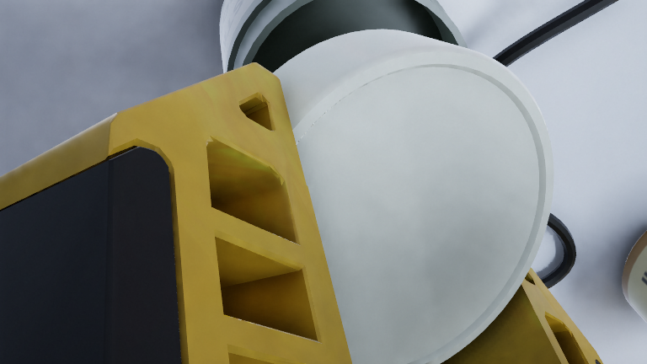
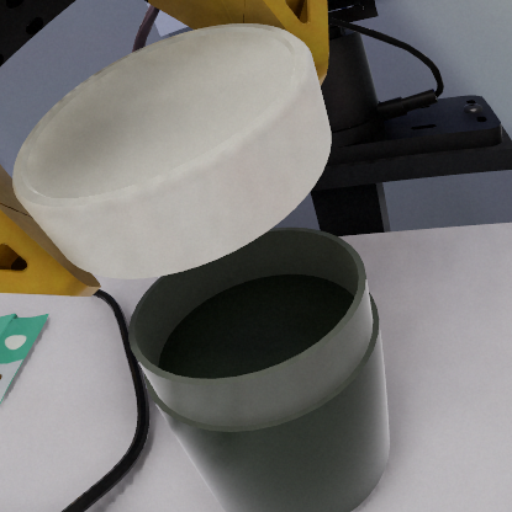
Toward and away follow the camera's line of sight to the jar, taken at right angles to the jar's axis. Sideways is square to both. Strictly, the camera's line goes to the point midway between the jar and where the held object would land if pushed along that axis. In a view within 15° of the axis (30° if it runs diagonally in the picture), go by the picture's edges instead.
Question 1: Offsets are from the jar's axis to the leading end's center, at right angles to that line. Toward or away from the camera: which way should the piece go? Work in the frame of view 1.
Toward the camera
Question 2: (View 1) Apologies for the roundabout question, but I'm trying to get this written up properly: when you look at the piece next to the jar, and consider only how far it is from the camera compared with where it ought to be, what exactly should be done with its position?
Move it closer to the camera
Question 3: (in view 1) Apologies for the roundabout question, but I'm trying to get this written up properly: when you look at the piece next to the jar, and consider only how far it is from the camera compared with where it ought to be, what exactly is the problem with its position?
It's too far from the camera
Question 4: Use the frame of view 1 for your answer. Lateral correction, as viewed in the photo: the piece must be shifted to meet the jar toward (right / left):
Right
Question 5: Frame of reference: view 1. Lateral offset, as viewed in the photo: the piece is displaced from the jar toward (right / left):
Left
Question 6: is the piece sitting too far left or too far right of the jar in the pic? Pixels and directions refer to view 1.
too far left
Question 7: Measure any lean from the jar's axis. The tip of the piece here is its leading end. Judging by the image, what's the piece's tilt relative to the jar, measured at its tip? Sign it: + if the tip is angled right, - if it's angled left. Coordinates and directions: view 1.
-16.8°
